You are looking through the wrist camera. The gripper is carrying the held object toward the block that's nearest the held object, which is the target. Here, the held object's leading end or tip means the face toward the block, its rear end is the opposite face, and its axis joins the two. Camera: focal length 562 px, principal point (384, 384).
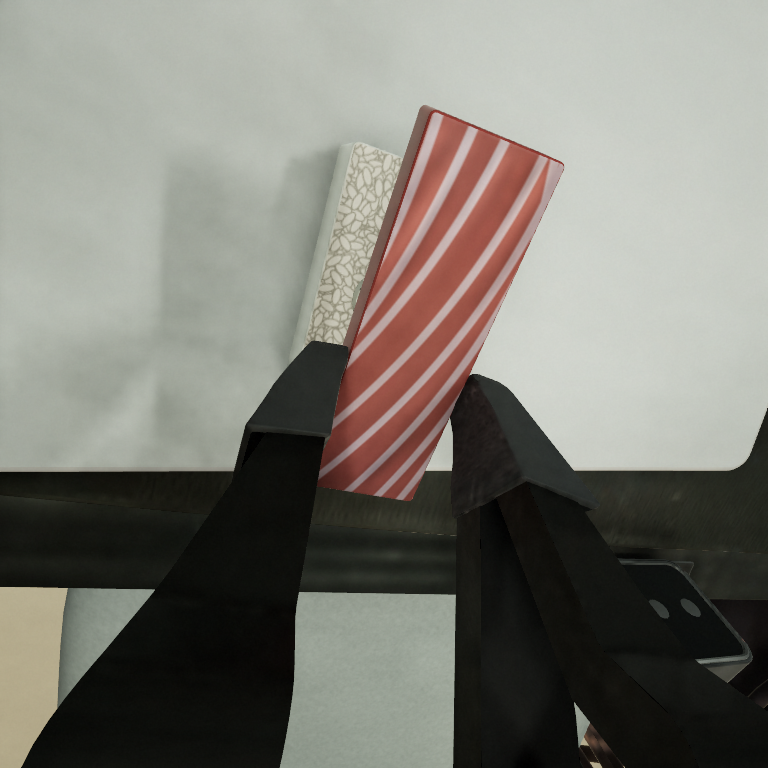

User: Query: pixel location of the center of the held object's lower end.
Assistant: (411, 322)
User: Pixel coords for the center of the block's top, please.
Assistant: (382, 302)
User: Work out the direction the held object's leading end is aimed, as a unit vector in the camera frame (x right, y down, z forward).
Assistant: [-0.13, -0.51, 0.85]
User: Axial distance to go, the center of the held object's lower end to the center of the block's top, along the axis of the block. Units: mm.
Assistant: 34.6 mm
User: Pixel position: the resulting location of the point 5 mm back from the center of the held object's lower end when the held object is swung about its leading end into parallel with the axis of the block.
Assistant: (418, 328)
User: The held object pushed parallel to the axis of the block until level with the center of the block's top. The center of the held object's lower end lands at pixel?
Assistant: (375, 289)
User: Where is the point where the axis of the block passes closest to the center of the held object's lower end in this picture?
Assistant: (419, 338)
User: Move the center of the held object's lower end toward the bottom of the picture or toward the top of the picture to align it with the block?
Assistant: down
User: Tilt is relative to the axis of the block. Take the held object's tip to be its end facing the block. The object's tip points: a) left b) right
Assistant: b
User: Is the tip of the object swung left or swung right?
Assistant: It's swung right.
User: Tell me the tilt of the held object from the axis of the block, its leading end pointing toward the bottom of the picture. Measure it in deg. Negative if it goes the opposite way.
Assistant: -10
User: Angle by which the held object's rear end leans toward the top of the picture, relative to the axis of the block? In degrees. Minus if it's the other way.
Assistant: -10
